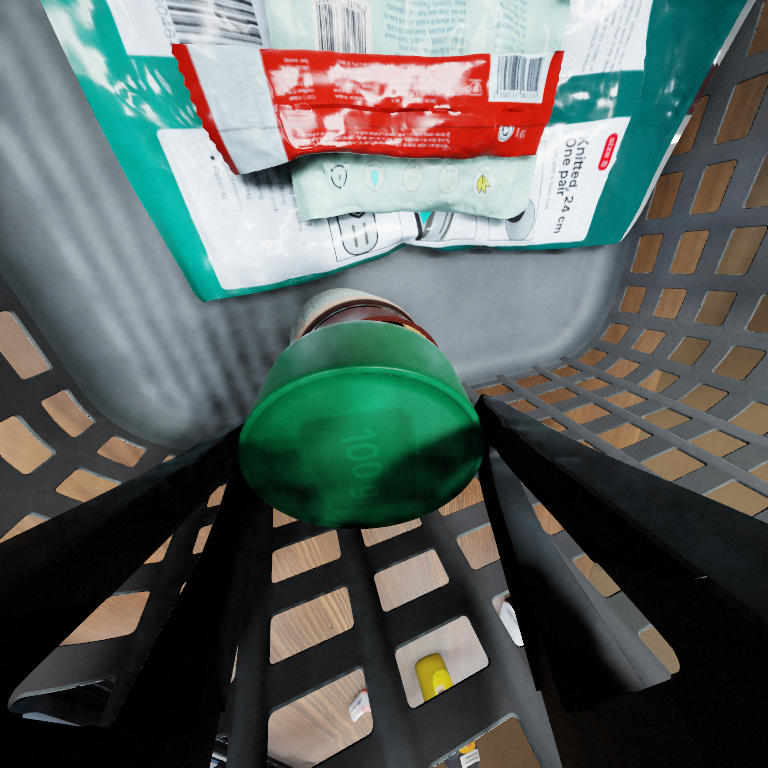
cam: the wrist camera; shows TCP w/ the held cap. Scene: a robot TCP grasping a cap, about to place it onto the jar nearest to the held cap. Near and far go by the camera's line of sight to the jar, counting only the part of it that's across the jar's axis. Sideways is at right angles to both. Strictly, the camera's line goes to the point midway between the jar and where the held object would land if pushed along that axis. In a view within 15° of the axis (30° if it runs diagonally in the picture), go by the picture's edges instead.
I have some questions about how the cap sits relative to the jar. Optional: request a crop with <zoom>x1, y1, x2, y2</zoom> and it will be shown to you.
<zoom>170, 230, 500, 560</zoom>
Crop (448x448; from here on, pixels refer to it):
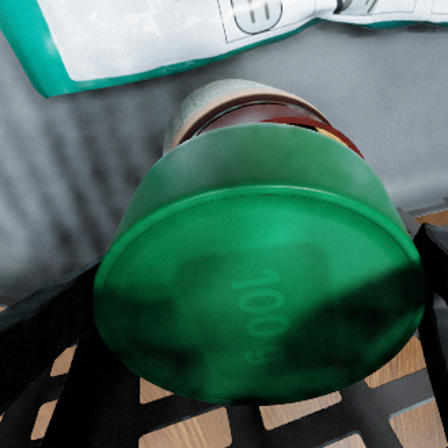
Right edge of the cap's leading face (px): (389, 197)
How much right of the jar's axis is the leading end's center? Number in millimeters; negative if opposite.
-9
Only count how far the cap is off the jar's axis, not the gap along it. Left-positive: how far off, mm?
9 mm
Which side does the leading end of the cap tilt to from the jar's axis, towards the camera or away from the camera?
Towards
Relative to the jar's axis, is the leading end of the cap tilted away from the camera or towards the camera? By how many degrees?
Towards, 3 degrees
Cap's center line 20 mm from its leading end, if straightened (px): (288, 294)
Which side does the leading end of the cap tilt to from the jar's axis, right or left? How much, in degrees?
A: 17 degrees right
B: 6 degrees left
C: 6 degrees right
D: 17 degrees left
A
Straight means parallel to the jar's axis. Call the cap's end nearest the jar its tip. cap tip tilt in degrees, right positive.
17
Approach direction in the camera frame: [-0.32, -0.40, 0.86]
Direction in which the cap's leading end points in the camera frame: [-0.08, -0.57, 0.82]
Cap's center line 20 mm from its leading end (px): (265, 308)
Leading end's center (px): (264, 246)
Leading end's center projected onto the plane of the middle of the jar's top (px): (253, 226)
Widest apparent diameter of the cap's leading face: 265 px
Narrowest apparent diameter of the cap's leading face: 206 px
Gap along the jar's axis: 12 mm
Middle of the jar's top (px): (284, 219)
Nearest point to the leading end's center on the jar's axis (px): (298, 238)
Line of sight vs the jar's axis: 32 degrees
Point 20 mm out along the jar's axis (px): (309, 254)
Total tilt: 17 degrees
